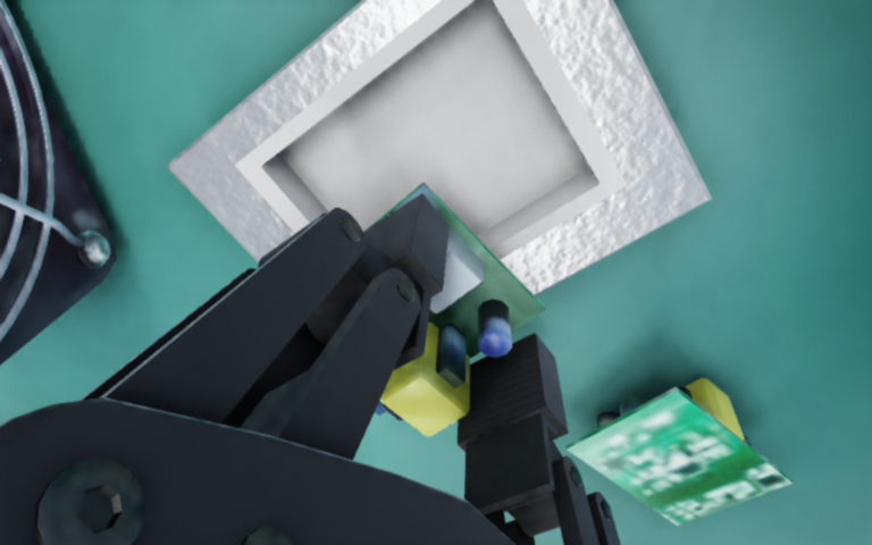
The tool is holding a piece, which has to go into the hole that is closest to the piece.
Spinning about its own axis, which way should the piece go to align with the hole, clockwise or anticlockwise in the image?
It should go clockwise.
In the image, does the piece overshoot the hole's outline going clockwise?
No.
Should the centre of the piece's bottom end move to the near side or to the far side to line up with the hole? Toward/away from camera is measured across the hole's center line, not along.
near side
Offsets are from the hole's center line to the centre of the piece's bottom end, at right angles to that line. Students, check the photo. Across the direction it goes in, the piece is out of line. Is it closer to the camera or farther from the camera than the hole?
Farther
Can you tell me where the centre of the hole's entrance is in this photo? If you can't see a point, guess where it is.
[429, 175]
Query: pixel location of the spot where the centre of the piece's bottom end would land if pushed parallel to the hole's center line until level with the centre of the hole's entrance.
[401, 298]
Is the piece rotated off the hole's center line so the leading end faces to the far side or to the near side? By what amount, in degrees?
near side, 4°
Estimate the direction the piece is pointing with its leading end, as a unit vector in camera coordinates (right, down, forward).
[0.06, -0.54, 0.84]
